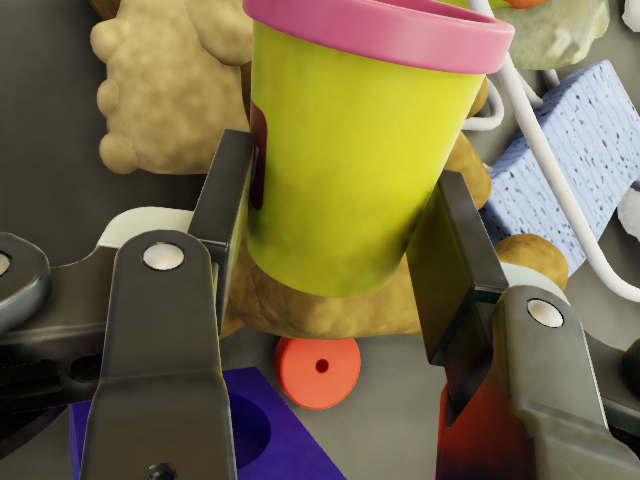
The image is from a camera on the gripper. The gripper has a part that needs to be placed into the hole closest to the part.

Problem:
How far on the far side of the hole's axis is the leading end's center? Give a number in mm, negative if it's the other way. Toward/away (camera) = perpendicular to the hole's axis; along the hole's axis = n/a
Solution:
-6

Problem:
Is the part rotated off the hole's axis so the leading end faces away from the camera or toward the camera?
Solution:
Away

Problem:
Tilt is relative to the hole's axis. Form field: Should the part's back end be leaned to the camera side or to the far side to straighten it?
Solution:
The back end should be leaned 19° to the far side.
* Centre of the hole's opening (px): (198, 426)
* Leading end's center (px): (322, 250)
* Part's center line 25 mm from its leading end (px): (345, 156)
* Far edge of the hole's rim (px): (210, 388)
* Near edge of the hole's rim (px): (183, 478)
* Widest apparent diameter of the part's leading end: 152 px
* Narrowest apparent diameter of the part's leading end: 82 px
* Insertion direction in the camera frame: [-0.15, 0.97, 0.21]
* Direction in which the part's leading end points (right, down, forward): [-0.20, 0.83, 0.52]
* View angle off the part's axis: 58 degrees
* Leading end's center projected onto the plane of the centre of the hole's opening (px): (291, 447)
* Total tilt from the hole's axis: 20 degrees
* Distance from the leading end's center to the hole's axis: 26 mm
